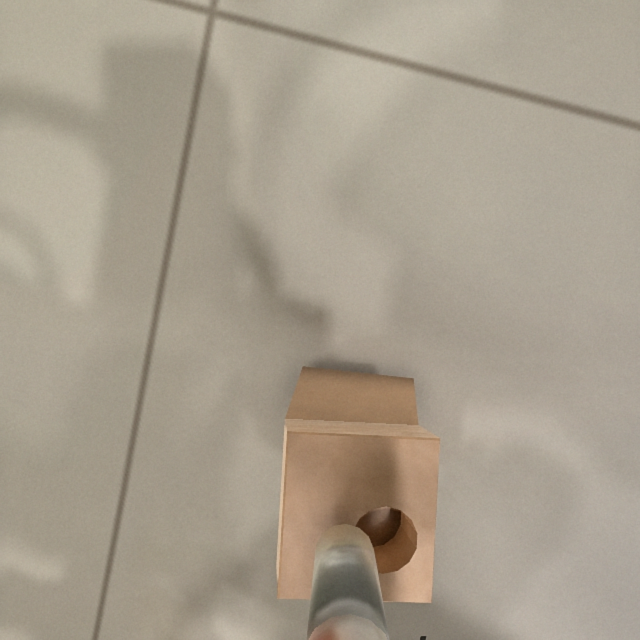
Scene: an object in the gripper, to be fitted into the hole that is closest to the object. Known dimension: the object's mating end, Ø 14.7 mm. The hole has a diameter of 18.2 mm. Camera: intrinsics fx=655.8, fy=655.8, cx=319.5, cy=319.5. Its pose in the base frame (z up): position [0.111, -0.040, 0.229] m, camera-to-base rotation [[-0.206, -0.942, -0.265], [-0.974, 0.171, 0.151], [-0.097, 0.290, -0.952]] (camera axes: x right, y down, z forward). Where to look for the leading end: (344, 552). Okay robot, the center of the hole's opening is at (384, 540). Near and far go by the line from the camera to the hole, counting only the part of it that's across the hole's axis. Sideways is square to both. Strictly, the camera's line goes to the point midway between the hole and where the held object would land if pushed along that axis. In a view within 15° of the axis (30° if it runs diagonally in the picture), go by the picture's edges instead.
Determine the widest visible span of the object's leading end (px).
59
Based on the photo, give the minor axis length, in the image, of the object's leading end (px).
57
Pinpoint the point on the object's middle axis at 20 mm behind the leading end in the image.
(345, 582)
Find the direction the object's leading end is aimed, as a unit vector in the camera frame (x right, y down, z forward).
[0.03, 0.02, 1.00]
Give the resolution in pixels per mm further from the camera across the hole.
3.7
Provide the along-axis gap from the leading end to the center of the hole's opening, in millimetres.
14
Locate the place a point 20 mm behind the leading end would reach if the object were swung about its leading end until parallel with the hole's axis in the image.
(354, 582)
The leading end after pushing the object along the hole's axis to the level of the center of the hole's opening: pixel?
(338, 535)
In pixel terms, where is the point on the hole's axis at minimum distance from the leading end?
(394, 557)
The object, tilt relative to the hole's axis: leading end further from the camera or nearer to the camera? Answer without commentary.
Further
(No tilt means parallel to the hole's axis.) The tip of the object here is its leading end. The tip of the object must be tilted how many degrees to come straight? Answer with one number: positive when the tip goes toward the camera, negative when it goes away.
+2°
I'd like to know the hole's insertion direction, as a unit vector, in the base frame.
[-0.27, 0.23, -0.94]
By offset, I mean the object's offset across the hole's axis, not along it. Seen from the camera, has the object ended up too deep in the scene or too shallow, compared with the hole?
Too shallow
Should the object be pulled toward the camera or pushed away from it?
pushed
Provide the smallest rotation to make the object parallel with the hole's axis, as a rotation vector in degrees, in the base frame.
[5, -1, -2]
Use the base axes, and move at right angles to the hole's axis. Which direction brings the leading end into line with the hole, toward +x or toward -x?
-x
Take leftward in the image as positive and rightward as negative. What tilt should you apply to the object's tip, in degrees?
5°
